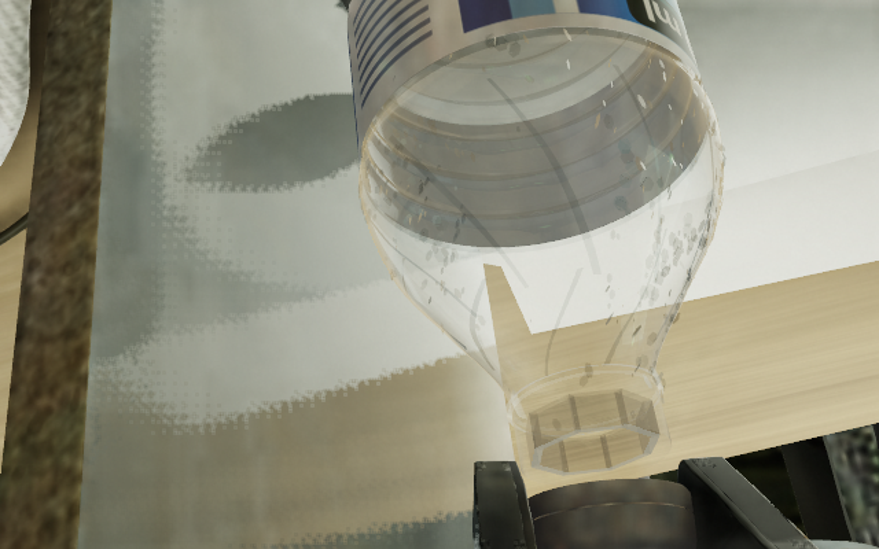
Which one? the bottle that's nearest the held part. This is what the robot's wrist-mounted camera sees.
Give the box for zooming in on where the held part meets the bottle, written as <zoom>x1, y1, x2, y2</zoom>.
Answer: <zoom>490, 299, 740, 549</zoom>
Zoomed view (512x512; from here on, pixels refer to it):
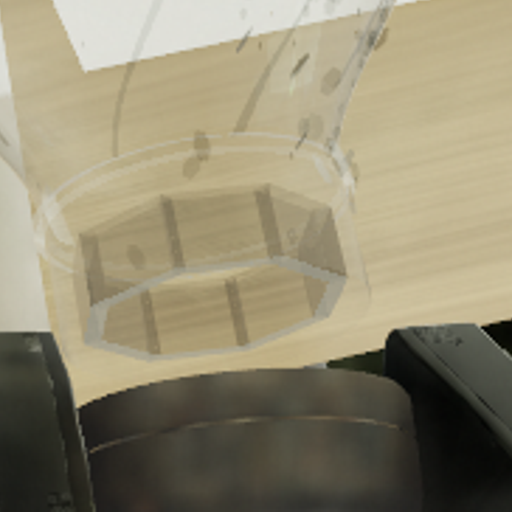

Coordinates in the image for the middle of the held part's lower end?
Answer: [232, 411]

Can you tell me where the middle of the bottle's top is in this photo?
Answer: [213, 312]

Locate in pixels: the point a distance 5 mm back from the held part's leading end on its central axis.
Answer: [241, 477]

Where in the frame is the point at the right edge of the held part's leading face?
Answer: [409, 393]

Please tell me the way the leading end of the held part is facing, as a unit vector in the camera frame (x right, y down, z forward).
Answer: [-0.06, -0.90, 0.43]

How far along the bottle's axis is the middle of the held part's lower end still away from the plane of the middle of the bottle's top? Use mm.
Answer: 7.5 mm

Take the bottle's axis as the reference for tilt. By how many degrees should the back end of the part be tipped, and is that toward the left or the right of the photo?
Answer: 4°, toward the right.

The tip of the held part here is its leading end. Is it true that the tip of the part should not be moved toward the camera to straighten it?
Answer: Yes

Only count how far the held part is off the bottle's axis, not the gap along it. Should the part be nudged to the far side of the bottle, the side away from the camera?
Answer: No
